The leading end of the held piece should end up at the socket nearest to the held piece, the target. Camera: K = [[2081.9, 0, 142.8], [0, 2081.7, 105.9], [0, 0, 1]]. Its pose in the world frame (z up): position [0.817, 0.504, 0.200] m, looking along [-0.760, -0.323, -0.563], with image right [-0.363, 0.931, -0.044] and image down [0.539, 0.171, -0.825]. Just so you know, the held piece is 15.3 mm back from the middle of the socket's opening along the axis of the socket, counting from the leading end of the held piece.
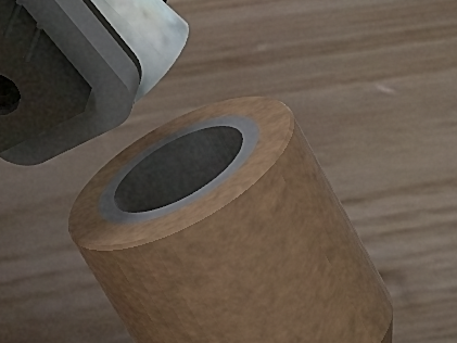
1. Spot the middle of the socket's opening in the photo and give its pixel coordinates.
(178, 168)

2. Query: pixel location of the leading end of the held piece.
(136, 71)

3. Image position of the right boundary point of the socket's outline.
(241, 132)

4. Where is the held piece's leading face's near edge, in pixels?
(148, 91)

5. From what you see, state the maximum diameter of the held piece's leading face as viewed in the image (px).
139

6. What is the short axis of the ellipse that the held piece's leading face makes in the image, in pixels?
44

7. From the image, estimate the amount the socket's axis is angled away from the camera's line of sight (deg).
67

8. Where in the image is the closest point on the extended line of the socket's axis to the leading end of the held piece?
(125, 76)

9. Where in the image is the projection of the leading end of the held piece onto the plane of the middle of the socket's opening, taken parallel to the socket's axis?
(188, 163)

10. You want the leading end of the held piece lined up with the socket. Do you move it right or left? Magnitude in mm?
1.6 mm left

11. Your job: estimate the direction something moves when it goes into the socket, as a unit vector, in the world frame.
[0.00, 0.45, -0.89]

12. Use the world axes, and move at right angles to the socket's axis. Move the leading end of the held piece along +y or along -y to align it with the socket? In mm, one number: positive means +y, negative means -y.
-1.4

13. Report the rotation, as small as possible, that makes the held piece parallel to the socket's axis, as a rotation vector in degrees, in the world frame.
[-12, -7, -4]

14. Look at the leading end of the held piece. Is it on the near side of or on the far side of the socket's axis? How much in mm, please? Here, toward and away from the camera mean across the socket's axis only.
0.3 mm to the near side

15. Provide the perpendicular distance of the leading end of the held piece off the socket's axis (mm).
1.7
